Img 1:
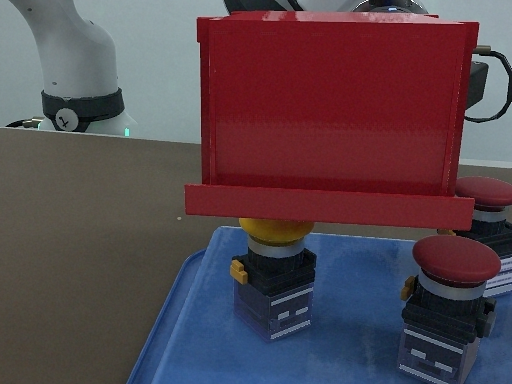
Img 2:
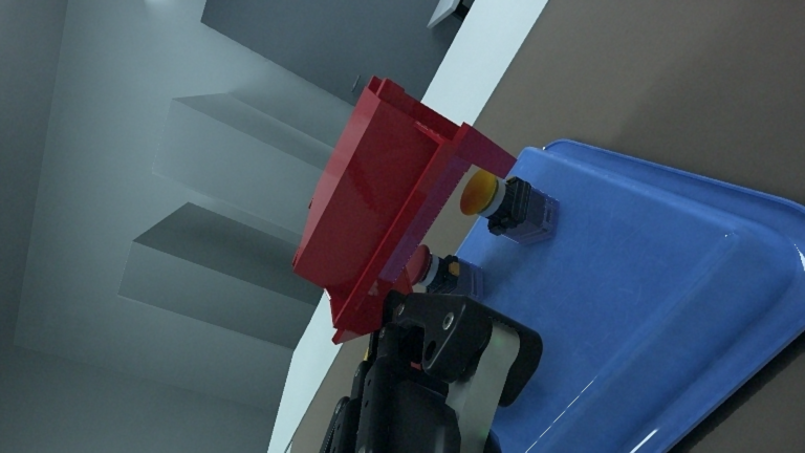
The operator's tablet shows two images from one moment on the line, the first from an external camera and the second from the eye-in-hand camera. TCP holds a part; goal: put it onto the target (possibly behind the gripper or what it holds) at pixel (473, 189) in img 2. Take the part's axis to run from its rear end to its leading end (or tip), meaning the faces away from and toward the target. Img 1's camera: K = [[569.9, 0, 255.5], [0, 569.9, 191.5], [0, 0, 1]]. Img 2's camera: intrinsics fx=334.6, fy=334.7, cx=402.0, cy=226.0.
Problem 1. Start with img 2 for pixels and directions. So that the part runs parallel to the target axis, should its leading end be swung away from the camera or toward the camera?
Toward

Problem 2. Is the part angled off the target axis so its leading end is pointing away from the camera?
Yes

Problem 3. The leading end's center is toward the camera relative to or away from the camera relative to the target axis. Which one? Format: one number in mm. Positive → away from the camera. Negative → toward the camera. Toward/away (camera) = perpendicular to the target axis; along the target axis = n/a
1

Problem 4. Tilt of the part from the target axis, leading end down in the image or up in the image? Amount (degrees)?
Down, 1°
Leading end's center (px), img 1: (325, 170)
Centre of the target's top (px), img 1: (277, 213)
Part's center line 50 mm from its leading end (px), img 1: (330, 71)
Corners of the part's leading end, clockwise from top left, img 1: (238, 134), (416, 141), (470, 231), (185, 215)
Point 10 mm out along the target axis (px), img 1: (278, 195)
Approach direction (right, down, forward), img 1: [-0.03, 0.93, 0.37]
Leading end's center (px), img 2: (430, 202)
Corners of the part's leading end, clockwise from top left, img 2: (445, 121), (518, 160), (408, 321), (385, 224)
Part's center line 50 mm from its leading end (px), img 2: (370, 172)
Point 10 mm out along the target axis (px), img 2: (462, 183)
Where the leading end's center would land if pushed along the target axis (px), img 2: (457, 216)
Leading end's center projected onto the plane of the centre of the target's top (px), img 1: (321, 214)
